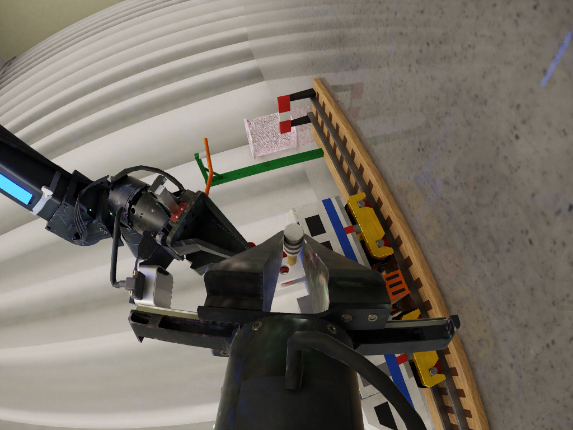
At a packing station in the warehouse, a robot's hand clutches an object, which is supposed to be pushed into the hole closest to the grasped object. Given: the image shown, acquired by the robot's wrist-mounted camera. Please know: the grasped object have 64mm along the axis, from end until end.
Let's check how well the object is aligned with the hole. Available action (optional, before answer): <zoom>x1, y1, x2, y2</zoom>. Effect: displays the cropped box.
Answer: <zoom>240, 210, 340, 310</zoom>
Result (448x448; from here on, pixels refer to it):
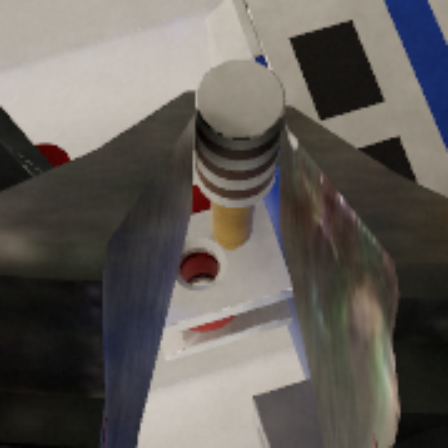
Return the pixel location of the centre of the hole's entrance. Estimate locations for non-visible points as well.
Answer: (198, 264)
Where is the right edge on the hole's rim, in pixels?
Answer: (222, 263)
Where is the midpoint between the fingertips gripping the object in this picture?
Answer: (241, 120)
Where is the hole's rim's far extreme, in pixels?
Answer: (197, 241)
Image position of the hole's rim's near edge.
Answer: (198, 288)
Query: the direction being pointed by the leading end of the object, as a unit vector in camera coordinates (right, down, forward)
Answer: [-0.01, 0.51, 0.86]
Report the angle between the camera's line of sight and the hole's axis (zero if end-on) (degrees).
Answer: 18.9°
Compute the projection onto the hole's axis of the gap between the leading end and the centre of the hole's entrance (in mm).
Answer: 10 mm
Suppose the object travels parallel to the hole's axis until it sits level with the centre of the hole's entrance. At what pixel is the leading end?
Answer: (230, 259)
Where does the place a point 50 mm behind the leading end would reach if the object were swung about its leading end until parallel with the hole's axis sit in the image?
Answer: (229, 139)
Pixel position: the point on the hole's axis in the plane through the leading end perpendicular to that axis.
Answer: (196, 248)
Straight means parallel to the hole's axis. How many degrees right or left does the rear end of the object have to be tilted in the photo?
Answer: 1.5° left.
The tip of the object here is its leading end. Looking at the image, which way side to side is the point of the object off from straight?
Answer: Left
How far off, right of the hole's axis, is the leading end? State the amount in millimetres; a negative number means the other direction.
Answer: 7
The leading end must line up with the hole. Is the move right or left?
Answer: left
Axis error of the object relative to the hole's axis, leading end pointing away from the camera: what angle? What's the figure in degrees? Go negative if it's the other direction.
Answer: -0.8
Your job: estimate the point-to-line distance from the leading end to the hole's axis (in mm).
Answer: 7 mm
